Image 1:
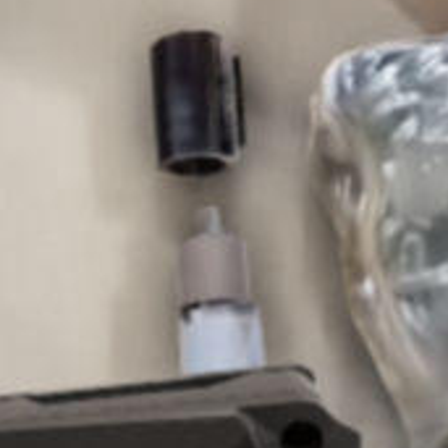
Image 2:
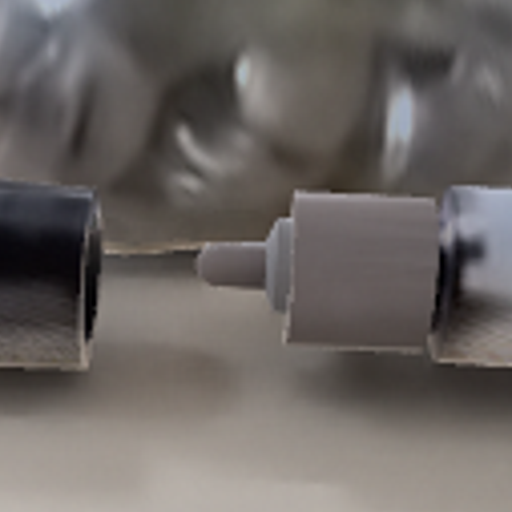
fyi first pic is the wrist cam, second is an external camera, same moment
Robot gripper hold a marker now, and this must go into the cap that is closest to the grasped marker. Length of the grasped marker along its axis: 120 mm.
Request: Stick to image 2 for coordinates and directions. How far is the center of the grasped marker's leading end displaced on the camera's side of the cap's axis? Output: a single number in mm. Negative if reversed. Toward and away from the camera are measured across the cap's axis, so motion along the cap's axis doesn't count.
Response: -0.7

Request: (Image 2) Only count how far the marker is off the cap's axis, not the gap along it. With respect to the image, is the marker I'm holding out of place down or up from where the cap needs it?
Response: up

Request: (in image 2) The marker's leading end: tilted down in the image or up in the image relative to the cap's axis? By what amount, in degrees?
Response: Down, 1°

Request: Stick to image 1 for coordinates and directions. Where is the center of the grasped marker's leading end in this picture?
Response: (207, 205)

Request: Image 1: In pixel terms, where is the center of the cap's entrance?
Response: (197, 166)

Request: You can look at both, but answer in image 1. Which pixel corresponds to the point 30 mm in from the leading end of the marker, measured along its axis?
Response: (218, 334)

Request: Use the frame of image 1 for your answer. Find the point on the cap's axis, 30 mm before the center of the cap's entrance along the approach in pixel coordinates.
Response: (205, 290)

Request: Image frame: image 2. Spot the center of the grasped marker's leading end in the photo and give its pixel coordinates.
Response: (196, 264)

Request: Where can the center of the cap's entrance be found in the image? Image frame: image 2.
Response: (91, 281)

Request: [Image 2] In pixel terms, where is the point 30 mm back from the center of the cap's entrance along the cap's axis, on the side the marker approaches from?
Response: (383, 303)

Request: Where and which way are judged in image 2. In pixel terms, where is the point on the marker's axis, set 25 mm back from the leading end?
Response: (440, 277)

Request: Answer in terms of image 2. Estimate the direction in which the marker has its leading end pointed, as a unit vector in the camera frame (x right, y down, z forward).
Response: [-1.00, -0.06, 0.04]

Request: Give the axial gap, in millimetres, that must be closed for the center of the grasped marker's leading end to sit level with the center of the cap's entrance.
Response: 10.6 mm

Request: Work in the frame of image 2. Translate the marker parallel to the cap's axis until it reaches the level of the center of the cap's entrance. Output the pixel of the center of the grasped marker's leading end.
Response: (93, 256)

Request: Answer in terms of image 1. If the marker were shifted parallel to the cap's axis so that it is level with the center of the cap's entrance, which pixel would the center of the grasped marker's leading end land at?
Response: (204, 162)

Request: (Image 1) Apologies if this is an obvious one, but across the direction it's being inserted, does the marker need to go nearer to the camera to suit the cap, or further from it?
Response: further

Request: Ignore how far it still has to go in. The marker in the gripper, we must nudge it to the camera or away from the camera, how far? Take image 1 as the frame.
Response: Away from the camera, 2.0 mm.
